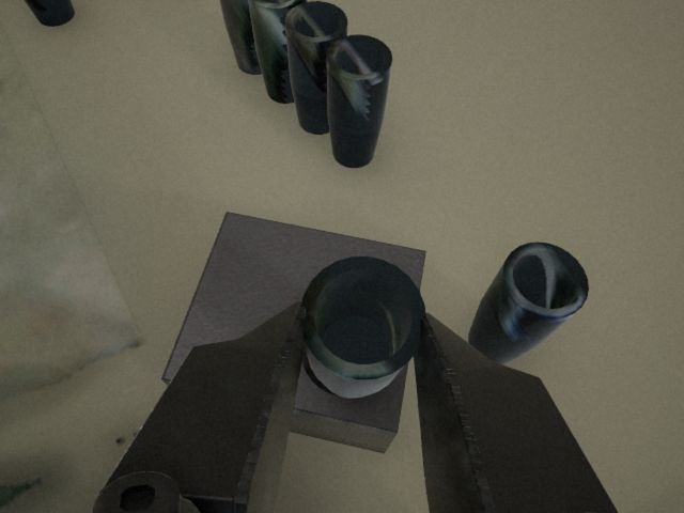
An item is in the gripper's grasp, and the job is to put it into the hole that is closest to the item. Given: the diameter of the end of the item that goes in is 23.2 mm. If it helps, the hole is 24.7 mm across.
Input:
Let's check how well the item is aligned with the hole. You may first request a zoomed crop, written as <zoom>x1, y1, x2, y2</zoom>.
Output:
<zoom>230, 200, 480, 450</zoom>
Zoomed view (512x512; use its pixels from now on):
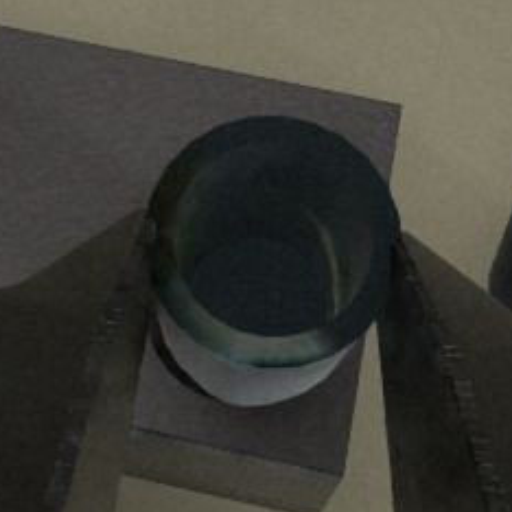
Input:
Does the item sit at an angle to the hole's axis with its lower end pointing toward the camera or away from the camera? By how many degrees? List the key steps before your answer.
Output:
If it were straight, the item would be seen about 17° from end-on
It's seen about 10° from end-on
Its rear end leans 17 - 10 = 7° toward the camera, so its lower end points away from the camera
=> away, 7°
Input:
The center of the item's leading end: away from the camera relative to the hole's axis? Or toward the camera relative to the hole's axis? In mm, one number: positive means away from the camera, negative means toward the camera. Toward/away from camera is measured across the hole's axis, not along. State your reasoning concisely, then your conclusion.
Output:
Lower end at (248, 335), hole at (235, 312)
Gap along the axis ≈ 1.3 mm
Pushed straight in, it lands at (248, 338)
Its miss has a component of 24.5 px toward the camera
Scale that way ≈ 6.99 px/mm
Offset = 24.5 / 6.99 = 3.5 mm
=> -3.5
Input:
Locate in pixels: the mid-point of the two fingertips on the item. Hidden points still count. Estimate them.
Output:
(269, 241)
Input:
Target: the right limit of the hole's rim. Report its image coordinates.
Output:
(324, 322)
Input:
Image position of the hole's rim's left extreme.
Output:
(147, 302)
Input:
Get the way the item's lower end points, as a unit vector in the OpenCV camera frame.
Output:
[-0.03, 0.37, 0.93]
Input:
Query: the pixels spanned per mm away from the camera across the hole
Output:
6.9
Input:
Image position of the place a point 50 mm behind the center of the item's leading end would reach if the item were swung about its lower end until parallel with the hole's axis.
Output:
(268, 179)
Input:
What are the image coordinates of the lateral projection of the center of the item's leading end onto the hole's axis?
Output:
(236, 309)
